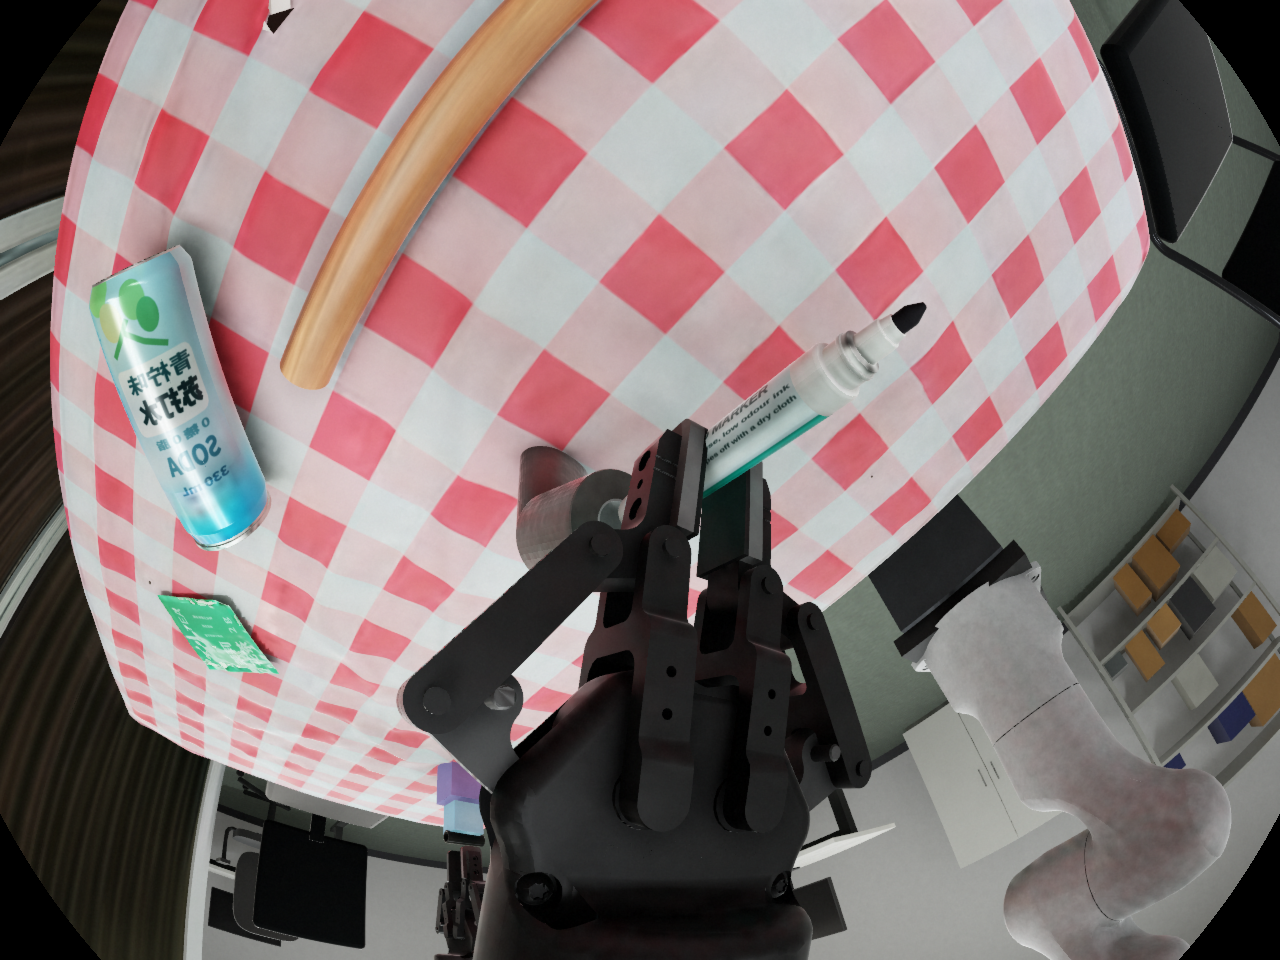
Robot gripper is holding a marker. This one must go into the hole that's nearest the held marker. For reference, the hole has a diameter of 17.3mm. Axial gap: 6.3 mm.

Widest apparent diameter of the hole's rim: 45 px
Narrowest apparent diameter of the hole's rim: 36 px
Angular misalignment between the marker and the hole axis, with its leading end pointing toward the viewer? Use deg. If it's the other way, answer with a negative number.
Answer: -4.8
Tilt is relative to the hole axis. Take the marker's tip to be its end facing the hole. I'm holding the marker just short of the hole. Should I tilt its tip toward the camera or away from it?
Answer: Toward the camera.
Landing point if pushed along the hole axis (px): [625, 518]
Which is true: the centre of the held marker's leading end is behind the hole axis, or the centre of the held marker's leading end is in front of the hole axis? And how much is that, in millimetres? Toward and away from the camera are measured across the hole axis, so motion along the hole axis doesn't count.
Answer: Behind, 3.6 mm
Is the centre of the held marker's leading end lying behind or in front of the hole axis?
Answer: Behind
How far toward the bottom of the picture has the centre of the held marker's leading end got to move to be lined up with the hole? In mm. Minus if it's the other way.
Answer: +1.0
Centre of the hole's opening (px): [618, 523]
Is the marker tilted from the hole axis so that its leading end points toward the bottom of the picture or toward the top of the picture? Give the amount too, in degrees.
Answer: Down, 12.4 degrees
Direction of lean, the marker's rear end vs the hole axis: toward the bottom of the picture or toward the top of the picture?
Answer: Up
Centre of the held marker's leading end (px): [635, 516]
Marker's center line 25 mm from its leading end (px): [671, 490]
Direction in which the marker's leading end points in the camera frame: [-0.49, 0.40, 0.77]
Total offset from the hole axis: 3.8 mm
